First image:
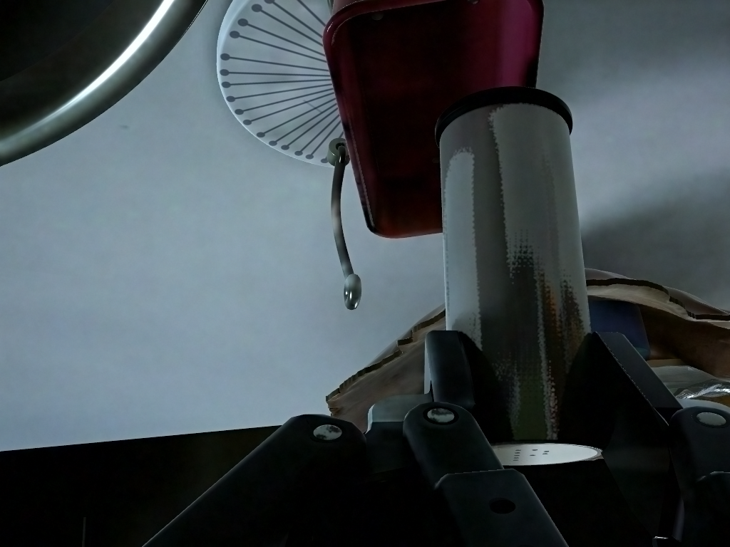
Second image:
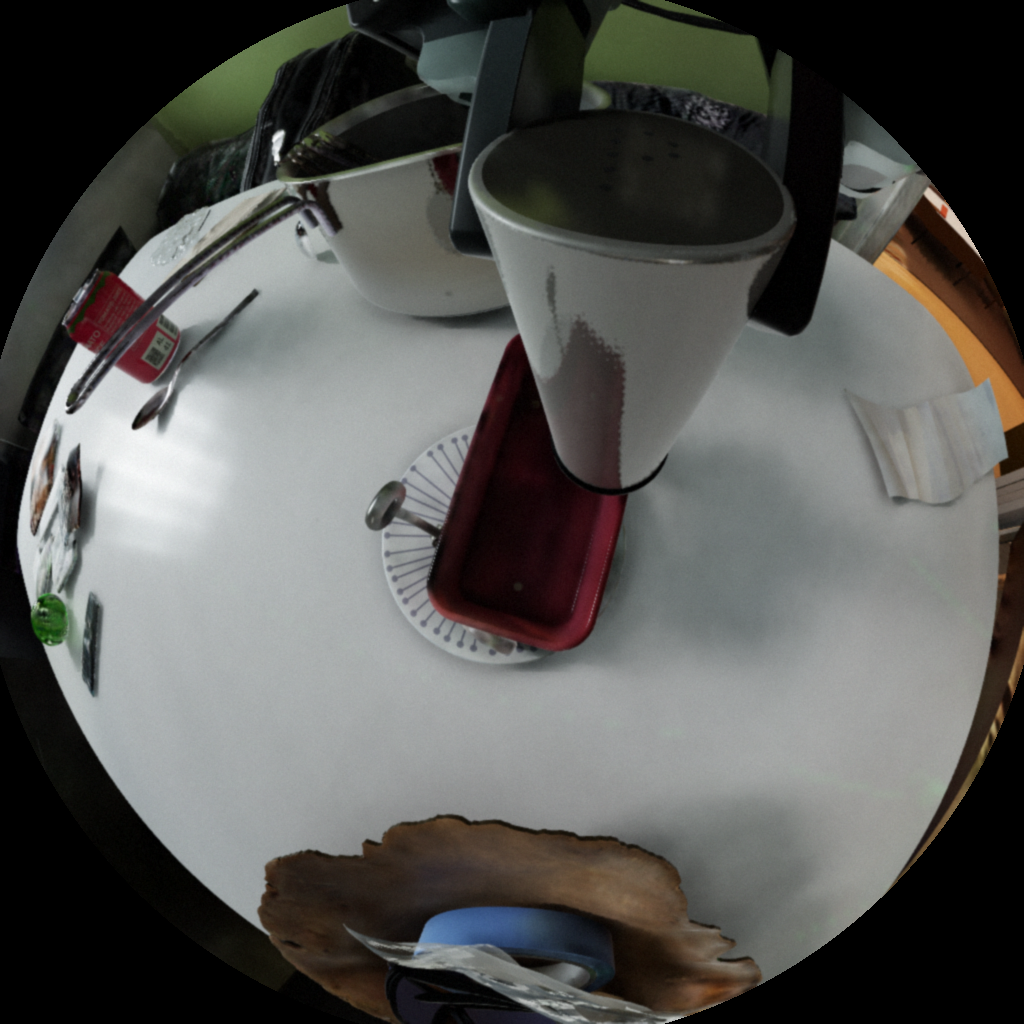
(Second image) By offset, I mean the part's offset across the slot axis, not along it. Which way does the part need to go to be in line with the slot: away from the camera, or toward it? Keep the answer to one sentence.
It needs to go toward the camera.
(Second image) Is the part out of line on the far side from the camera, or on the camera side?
On the far side from the camera, 11 mm.
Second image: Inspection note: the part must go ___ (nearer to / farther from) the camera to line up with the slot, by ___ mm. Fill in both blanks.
Nearer to, 11 mm
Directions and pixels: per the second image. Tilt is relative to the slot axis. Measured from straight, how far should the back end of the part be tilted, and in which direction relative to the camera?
4.8°, away from the camera
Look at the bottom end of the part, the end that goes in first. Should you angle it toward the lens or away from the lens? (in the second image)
toward
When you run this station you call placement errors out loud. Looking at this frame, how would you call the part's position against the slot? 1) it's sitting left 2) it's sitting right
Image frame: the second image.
2
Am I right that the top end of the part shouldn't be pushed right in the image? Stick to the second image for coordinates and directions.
No
